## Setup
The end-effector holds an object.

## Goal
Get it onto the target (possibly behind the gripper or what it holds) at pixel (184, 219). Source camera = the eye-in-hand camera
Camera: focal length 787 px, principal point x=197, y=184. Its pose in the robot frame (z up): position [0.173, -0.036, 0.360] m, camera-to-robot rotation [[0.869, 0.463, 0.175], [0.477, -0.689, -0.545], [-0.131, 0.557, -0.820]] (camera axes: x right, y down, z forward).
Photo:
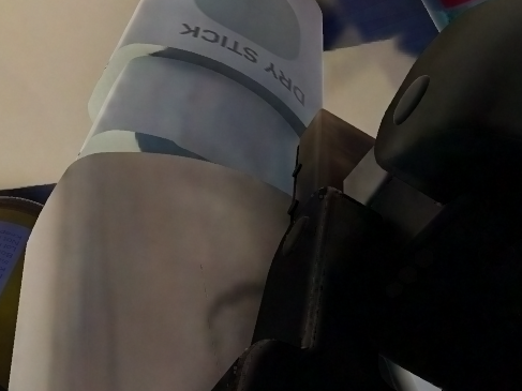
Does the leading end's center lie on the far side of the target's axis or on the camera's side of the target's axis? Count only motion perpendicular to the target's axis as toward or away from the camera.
camera's side
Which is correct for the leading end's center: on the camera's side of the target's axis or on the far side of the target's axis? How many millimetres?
camera's side, 9 mm
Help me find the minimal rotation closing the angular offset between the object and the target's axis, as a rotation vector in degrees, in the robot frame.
[9, -11, 0]
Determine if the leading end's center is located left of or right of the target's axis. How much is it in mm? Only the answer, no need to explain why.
right, 4 mm
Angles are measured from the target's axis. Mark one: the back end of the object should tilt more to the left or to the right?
left
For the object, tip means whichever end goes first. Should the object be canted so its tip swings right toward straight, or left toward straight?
Right
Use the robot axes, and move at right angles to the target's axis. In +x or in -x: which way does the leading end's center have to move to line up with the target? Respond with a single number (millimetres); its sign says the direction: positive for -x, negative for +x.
1
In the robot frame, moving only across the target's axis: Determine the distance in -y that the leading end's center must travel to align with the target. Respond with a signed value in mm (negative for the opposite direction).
10
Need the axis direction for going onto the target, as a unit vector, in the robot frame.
[0.00, 0.00, -1.00]
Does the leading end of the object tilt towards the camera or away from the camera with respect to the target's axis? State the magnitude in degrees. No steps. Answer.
away, 5 degrees
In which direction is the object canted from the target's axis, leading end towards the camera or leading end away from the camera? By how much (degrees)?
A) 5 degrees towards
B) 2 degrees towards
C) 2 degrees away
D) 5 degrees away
D
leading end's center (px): x=200, y=264
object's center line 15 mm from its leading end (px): x=214, y=342
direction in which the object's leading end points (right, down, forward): [-0.11, -0.52, 0.85]
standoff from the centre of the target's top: 20 mm
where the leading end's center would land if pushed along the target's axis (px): x=216, y=181
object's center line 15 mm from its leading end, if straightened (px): x=183, y=345
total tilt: 14 degrees
